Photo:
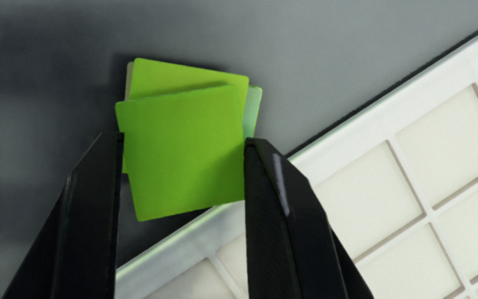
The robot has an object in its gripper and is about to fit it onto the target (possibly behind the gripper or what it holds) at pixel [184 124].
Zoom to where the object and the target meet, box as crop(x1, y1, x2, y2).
crop(90, 0, 380, 290)
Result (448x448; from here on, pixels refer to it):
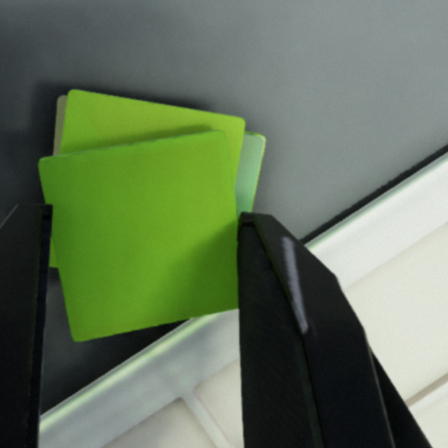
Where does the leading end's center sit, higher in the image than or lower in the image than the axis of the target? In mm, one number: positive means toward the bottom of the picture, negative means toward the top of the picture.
5.3
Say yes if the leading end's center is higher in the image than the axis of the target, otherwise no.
No
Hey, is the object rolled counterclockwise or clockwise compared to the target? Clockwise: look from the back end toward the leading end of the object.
Counterclockwise
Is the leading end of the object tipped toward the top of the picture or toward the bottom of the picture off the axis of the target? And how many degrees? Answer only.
Down, 3°
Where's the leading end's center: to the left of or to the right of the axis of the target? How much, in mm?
Left, 0.4 mm
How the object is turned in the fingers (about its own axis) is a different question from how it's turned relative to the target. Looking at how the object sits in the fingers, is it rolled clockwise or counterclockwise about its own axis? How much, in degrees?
Counterclockwise, 15°
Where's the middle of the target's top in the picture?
(146, 192)
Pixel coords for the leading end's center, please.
(146, 232)
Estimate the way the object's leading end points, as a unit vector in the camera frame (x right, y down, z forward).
[-0.22, -0.16, 0.96]
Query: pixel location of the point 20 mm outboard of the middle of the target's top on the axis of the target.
(158, 218)
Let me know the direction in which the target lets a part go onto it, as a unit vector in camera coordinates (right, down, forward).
[-0.18, -0.21, 0.96]
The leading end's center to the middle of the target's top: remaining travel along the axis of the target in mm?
Can't tell exactly from nearly end-on: probably 0 to 11 mm. A side view would help.
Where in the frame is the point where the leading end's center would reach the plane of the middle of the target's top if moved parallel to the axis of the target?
(144, 226)
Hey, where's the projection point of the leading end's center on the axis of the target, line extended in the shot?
(148, 197)
